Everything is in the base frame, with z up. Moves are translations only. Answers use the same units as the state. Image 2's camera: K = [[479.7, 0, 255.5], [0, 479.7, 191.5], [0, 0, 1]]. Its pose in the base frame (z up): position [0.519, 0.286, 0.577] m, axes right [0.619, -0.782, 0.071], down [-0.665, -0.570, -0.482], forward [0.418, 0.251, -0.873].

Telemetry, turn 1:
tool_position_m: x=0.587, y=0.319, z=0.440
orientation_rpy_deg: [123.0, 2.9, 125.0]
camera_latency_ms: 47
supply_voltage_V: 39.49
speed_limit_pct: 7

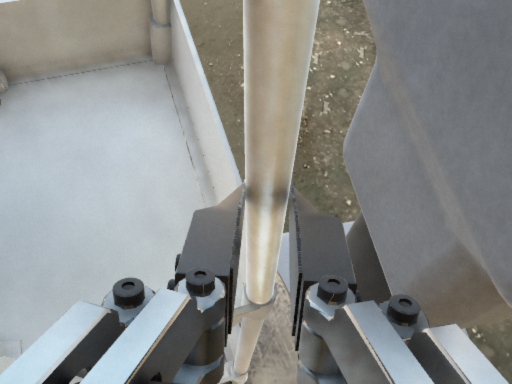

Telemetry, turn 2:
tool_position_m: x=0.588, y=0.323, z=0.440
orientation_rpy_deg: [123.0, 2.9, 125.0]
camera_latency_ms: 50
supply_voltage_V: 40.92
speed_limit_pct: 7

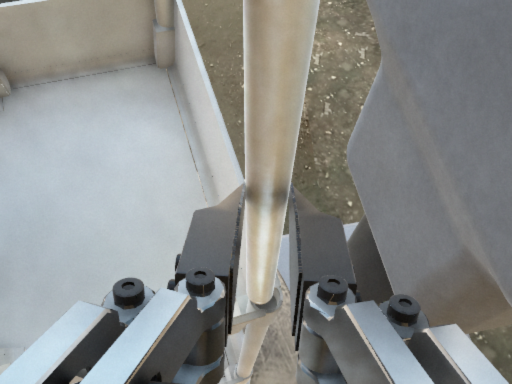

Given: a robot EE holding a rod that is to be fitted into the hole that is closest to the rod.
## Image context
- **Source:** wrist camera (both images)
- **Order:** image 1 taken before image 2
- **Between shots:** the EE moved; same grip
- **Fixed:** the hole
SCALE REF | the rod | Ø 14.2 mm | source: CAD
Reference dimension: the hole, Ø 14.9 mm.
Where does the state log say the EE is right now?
x=0.588, y=0.323, z=0.440
